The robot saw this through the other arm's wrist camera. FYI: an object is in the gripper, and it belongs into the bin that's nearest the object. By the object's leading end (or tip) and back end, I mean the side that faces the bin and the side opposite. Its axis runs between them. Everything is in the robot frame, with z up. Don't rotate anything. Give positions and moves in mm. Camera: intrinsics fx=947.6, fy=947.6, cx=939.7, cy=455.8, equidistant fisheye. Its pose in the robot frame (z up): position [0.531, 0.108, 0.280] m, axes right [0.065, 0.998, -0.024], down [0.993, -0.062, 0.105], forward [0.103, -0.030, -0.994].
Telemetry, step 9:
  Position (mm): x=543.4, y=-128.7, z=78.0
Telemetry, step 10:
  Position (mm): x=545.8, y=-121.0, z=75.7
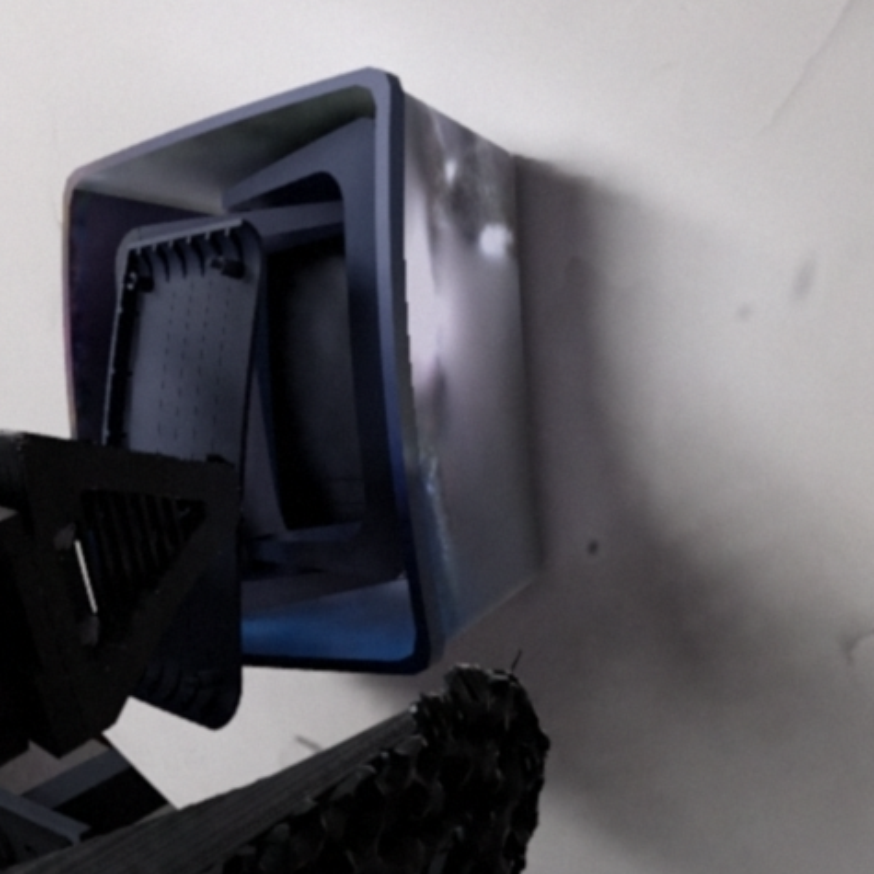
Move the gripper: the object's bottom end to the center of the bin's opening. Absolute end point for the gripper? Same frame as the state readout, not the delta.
x=524.0, y=-120.9, z=60.3
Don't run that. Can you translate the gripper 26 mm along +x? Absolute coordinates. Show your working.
Now at x=545.8, y=-121.0, z=75.7
Move by x=26.0, y=0.0, z=0.0
x: 545.8 + 26.0 = 571.8
y: -121.0 + 0.0 = -121.0
z: 75.7 + 0.0 = 75.7
Final answer: x=571.8, y=-121.0, z=75.7
